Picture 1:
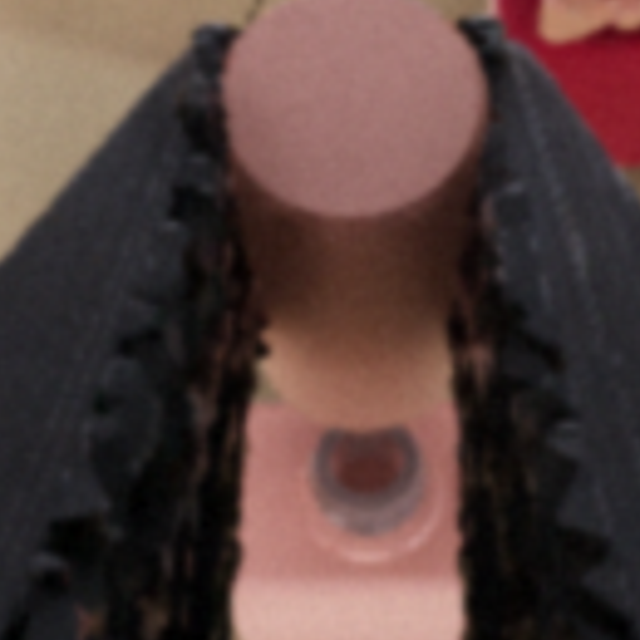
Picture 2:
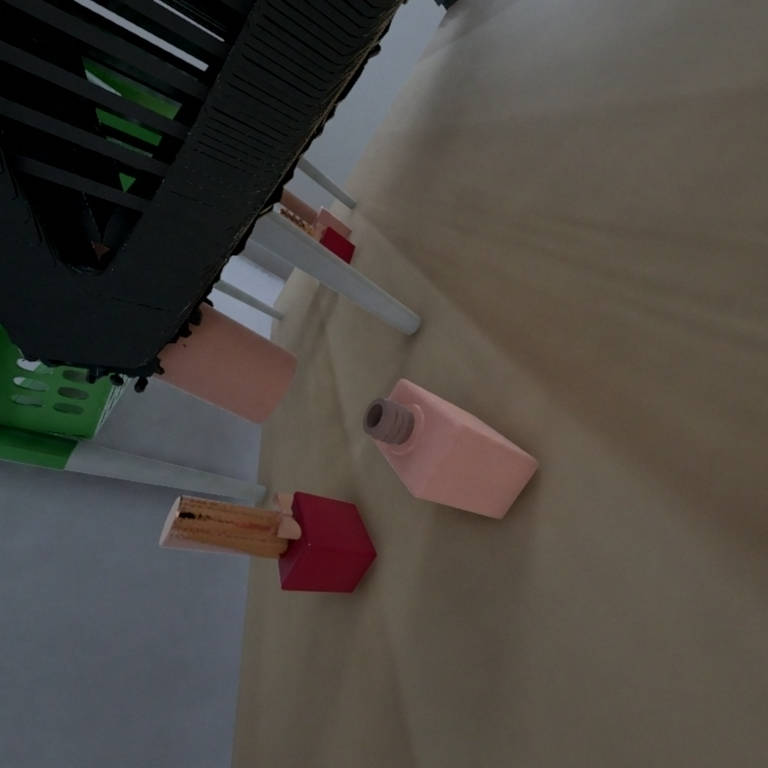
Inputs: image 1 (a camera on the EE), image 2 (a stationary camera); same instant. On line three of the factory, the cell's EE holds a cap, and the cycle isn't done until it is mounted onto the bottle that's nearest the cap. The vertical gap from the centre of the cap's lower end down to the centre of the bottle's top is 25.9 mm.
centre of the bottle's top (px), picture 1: (366, 461)
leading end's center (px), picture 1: (362, 330)
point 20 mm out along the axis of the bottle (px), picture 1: (359, 390)
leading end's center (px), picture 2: (274, 388)
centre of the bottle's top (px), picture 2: (374, 415)
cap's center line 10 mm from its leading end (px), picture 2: (230, 365)
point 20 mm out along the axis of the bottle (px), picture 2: (305, 387)
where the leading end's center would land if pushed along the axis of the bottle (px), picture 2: (367, 424)
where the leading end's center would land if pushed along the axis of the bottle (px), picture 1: (371, 431)

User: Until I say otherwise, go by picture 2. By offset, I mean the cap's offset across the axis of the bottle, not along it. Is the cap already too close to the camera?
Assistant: No

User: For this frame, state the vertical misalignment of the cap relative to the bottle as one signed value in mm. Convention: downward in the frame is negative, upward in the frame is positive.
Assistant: -3 mm
